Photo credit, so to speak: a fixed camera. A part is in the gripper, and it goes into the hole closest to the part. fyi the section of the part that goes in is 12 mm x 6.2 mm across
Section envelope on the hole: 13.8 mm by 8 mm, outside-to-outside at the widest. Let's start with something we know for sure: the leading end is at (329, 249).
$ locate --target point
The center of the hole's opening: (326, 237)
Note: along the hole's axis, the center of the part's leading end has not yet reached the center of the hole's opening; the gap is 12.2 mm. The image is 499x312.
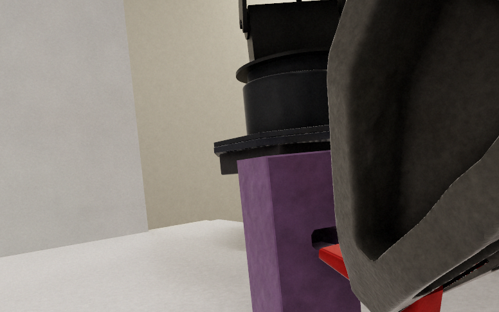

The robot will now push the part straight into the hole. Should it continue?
Not yet. Swing the part's rear end 11° toward the top of the picture and 8° to the near side, pivoting on its leading end. Move the part 4 mm toward the top of the picture and 6 mm to the far side. Then push it straight in.
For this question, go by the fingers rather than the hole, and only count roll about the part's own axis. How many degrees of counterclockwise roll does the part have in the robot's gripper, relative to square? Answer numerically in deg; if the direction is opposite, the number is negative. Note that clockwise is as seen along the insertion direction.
4
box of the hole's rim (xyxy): [311, 226, 341, 249]
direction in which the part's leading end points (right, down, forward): [-0.47, -0.24, 0.85]
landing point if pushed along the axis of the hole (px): (311, 245)
